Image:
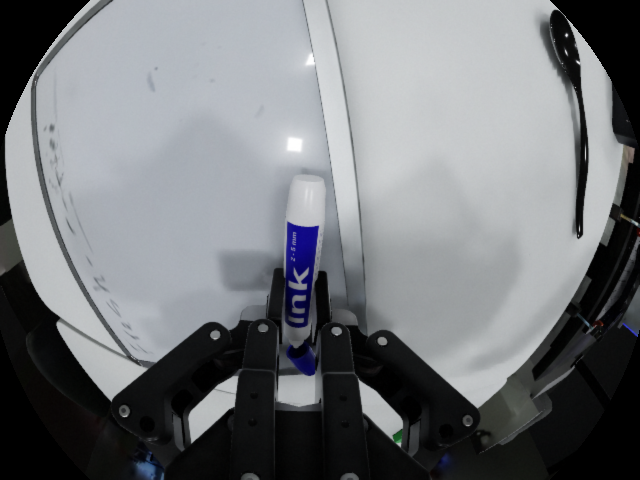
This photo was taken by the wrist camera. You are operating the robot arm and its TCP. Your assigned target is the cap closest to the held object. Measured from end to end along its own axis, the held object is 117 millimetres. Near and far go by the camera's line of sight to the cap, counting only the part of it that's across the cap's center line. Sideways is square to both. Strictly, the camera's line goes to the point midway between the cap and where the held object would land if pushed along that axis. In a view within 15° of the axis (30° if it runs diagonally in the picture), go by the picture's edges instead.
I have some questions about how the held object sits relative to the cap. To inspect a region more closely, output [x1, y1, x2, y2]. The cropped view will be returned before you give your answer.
[230, 290, 330, 390]
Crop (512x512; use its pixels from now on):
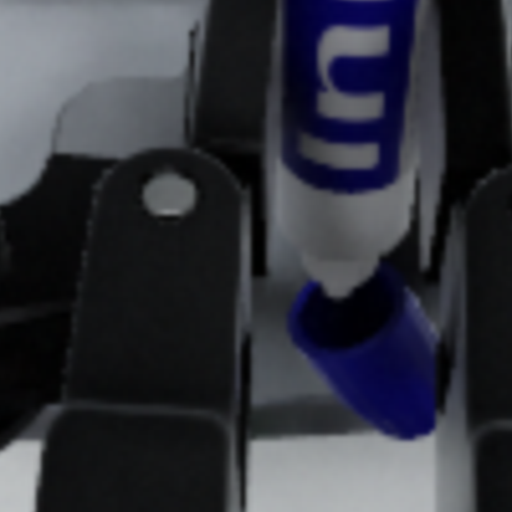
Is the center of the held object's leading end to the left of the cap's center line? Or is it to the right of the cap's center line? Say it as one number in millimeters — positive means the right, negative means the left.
+1
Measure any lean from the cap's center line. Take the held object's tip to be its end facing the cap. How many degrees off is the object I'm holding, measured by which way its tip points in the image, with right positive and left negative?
-19.7°
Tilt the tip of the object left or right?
Right
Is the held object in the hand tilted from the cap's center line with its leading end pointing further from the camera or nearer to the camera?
further
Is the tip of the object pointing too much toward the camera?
No
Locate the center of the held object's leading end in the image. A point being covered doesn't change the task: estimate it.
(337, 287)
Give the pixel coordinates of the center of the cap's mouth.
(346, 308)
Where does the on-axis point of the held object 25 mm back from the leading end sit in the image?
(345, 177)
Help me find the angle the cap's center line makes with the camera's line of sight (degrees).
44.2 degrees
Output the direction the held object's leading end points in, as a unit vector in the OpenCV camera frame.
[-0.11, 0.87, 0.48]
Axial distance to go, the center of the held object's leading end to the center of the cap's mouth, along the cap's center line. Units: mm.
4 mm
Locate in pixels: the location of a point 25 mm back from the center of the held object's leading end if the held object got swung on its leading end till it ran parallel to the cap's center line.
(260, 170)
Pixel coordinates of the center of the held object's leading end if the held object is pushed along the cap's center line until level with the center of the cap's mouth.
(350, 305)
